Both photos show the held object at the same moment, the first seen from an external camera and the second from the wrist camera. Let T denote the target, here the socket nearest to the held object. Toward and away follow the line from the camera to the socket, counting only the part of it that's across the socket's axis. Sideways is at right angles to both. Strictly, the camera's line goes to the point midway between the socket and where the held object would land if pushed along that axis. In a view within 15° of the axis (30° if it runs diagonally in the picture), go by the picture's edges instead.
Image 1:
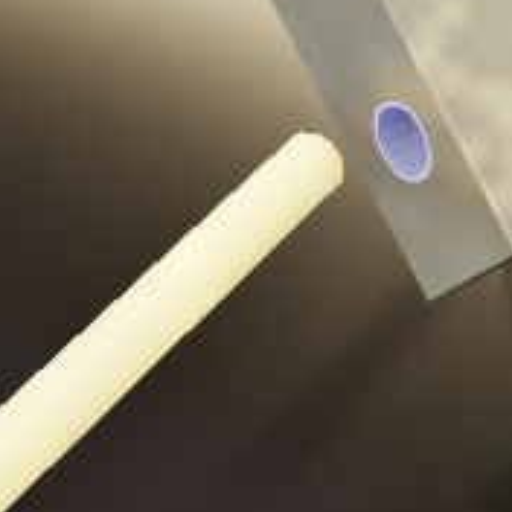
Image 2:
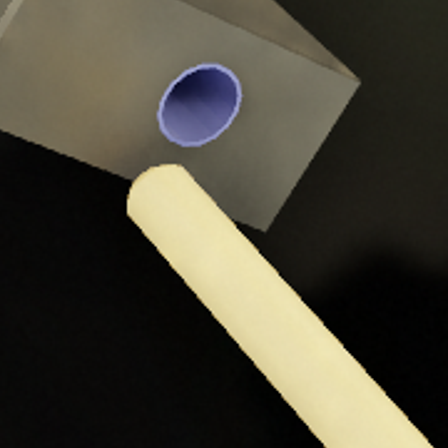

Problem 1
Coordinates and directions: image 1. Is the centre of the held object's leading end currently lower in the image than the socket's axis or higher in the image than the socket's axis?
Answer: Higher
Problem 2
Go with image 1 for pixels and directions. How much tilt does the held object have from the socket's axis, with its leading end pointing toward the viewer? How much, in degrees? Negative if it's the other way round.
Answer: 7
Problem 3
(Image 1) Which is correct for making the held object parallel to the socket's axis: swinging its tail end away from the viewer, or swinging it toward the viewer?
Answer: Toward
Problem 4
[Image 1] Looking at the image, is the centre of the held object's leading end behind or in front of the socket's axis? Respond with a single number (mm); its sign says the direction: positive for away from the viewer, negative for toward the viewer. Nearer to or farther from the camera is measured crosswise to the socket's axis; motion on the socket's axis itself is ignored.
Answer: 6.5
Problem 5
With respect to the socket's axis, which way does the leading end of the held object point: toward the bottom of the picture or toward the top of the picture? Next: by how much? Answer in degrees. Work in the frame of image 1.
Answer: Up, 17°
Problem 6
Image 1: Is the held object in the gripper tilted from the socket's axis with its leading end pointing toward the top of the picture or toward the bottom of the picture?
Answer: Up
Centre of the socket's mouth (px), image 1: (402, 141)
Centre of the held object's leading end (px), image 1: (326, 150)
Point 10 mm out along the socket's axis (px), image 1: (308, 185)
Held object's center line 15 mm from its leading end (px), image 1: (203, 267)
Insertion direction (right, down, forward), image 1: [0.73, -0.36, 0.59]
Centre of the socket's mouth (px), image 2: (200, 105)
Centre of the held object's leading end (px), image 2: (148, 183)
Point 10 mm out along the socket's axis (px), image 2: (264, 170)
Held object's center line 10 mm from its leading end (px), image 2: (227, 273)
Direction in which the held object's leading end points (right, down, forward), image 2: [-0.64, -0.69, 0.34]
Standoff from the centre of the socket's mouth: 2.8 mm
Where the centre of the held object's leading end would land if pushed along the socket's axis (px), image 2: (131, 165)
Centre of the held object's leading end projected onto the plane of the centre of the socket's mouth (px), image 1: (351, 139)
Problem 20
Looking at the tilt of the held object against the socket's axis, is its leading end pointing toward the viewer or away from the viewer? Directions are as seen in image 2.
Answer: Toward
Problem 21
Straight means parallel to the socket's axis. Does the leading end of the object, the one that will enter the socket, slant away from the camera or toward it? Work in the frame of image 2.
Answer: toward
